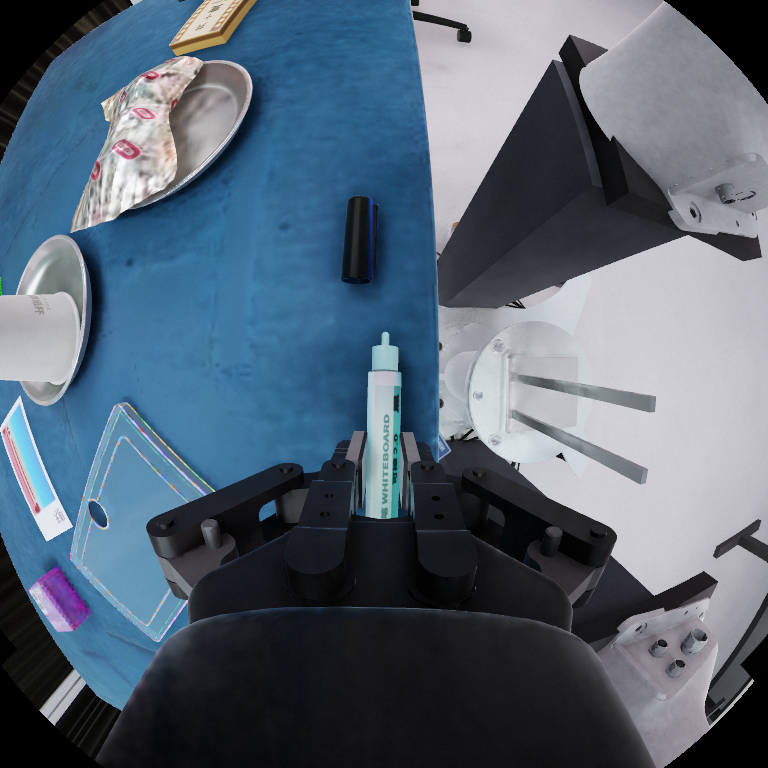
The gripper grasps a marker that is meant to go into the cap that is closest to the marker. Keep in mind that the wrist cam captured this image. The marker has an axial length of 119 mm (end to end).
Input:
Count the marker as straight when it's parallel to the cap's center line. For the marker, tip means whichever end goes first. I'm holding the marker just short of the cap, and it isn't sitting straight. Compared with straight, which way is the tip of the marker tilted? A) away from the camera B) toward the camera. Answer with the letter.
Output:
A
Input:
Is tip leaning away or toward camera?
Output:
away
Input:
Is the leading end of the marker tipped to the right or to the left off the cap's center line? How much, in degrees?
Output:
0 deg
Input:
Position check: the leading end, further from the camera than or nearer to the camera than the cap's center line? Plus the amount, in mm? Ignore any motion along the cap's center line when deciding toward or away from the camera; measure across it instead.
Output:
Can't tell exactly from this view: probably between 13 mm nearer and 3 mm nearer. I'd look again from closer, or from another side.
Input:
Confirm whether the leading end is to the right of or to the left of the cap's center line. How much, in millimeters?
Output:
Right, 15 mm
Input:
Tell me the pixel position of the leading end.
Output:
(385, 331)
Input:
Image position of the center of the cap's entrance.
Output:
(356, 280)
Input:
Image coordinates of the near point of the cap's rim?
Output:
(356, 277)
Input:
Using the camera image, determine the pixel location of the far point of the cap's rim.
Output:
(357, 283)
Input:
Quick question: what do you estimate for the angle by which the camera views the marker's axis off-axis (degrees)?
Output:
77 deg
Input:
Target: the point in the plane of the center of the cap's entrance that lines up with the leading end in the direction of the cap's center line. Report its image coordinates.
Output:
(386, 279)
